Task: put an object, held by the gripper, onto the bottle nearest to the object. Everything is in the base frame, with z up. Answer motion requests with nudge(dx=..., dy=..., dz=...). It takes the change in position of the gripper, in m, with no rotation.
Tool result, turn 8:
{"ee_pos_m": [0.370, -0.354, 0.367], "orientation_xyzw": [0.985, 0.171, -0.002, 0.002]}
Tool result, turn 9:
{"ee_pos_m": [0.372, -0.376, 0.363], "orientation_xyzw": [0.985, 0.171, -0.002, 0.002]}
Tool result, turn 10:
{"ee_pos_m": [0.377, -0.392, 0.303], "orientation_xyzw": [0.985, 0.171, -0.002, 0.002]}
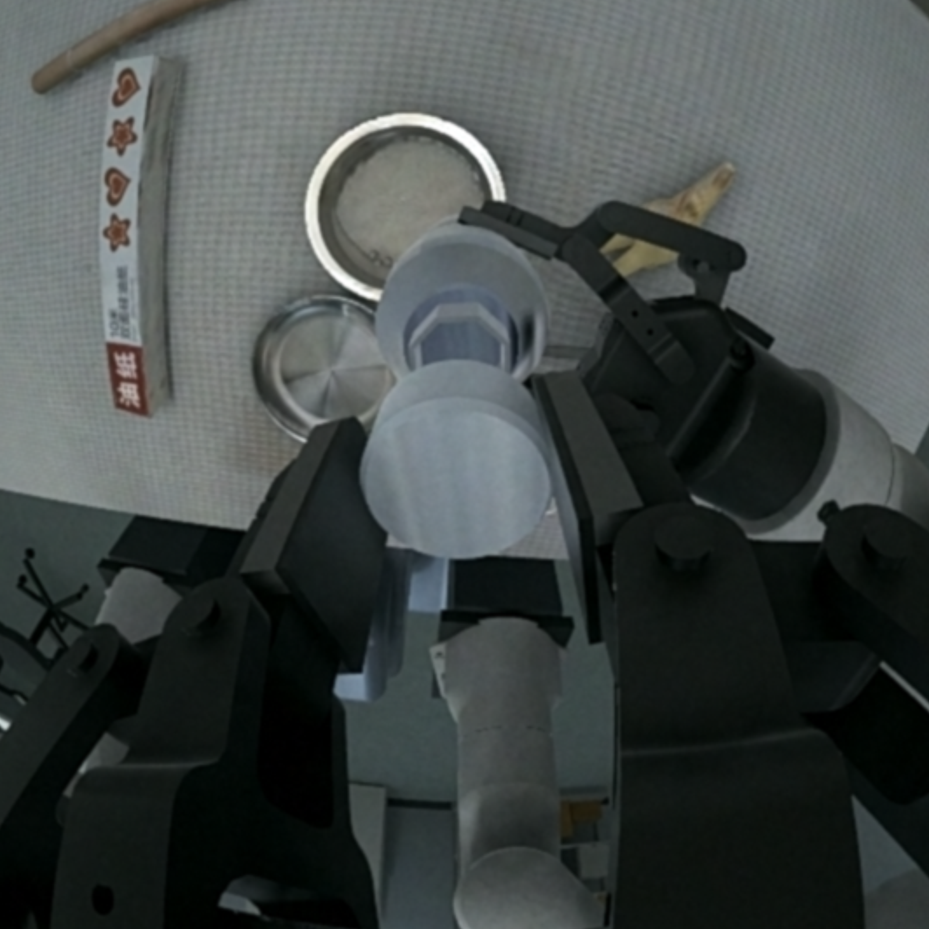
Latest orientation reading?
[0.985, 0.171, -0.002, 0.002]
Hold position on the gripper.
nudge(dx=0.000, dy=0.000, dz=0.000)
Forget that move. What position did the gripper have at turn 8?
[0.370, -0.354, 0.367]
